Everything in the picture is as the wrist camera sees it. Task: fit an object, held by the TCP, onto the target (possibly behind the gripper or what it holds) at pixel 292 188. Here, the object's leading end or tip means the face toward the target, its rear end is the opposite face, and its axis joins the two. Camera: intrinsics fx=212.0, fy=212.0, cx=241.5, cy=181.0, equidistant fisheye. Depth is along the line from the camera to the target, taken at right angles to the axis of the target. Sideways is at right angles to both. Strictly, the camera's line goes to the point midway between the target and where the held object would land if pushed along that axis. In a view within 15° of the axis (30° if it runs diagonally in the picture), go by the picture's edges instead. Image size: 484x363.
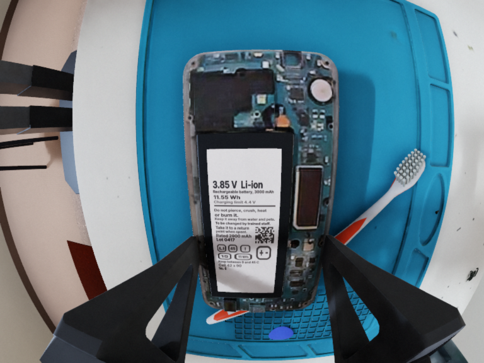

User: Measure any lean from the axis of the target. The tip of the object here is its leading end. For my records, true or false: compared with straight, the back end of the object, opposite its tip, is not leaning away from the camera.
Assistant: False
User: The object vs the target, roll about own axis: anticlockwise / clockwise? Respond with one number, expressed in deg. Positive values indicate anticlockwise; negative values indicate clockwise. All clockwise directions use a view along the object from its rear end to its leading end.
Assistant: 1
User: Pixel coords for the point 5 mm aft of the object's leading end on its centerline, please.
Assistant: [262, 211]
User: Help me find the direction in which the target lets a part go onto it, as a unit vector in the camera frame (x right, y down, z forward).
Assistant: [0.07, -0.21, 0.98]
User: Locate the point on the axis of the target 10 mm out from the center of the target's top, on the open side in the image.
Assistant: [295, 193]
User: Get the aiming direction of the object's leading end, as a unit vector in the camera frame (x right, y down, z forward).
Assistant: [0.06, -0.26, 0.96]
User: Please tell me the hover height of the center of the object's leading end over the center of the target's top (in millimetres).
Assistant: 24.6 mm
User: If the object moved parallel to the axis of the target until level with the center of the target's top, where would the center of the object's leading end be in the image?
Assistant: [261, 193]
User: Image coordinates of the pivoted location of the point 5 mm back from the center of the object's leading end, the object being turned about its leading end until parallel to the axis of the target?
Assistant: [262, 210]
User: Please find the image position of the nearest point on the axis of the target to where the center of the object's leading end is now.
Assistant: [300, 201]
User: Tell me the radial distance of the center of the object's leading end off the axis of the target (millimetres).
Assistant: 18.4 mm
